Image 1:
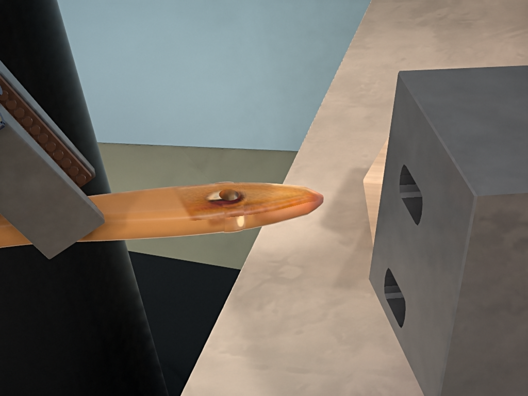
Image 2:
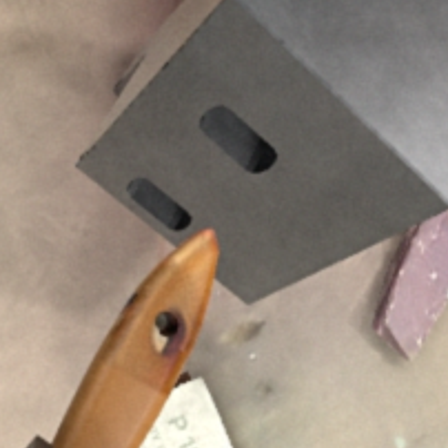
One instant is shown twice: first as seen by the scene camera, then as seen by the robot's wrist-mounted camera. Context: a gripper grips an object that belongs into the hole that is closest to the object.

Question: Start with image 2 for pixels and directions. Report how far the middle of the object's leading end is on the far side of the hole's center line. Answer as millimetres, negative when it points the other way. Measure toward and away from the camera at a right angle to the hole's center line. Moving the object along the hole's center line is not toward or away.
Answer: -2
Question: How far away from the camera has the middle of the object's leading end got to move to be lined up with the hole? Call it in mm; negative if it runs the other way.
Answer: +2
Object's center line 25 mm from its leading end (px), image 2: (169, 306)
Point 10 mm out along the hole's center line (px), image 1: (382, 196)
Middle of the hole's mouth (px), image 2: (238, 140)
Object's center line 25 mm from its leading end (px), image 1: (249, 205)
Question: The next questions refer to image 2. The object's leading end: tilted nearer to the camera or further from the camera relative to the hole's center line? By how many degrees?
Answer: 1.4° nearer
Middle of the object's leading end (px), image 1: (322, 198)
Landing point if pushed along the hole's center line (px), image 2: (255, 144)
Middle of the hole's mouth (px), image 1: (410, 194)
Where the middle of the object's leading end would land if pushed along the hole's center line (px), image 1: (415, 192)
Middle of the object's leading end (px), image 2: (210, 231)
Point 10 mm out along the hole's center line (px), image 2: (224, 166)
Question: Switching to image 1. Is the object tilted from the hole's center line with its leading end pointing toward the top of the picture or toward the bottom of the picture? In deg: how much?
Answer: 1.2° up
